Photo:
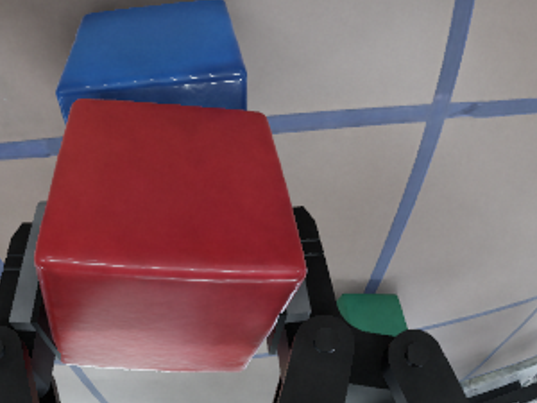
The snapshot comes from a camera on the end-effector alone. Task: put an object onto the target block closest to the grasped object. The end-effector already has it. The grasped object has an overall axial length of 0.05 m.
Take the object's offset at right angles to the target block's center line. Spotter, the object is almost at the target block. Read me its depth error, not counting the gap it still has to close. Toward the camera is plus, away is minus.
-4.1 mm
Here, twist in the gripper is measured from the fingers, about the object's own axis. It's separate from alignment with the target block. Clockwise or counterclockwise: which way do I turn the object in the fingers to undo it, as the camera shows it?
counterclockwise
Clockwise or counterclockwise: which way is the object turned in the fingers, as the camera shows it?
clockwise
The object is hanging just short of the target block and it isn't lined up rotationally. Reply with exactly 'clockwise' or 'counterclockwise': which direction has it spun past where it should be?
clockwise
